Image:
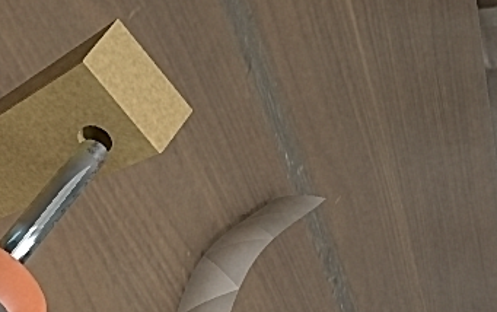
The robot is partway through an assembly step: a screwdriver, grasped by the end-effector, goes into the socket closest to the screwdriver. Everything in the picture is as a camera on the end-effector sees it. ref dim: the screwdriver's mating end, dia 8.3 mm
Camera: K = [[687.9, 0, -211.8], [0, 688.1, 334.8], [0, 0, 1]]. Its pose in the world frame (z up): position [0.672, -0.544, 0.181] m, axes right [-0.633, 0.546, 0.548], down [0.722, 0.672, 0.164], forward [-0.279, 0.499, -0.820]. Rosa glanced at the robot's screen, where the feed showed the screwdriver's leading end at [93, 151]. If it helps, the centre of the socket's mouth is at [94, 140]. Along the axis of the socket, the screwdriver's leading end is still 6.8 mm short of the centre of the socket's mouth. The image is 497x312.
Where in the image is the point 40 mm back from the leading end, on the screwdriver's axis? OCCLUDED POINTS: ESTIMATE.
[10, 254]

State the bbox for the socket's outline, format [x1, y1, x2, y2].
[77, 125, 112, 154]

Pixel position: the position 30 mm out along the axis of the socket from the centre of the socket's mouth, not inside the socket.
[36, 213]

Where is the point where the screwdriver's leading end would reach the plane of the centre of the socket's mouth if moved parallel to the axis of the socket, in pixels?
[106, 135]

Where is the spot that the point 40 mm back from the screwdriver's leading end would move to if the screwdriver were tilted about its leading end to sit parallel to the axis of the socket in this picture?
[12, 255]

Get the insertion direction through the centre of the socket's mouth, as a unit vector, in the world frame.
[-1.00, 0.00, 0.00]

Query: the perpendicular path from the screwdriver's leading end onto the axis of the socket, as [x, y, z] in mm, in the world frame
[0.0, 1.2, -3.8]

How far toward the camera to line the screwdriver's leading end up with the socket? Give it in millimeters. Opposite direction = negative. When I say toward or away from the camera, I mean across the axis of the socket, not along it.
-3.6

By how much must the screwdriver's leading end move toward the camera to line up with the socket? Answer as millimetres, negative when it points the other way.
-3.6

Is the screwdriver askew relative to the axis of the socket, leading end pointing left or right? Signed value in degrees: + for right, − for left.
+1

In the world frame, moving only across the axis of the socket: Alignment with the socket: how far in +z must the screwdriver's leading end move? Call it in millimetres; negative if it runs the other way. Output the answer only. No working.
-3.8

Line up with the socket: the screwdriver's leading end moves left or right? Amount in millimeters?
Left, 1.7 mm
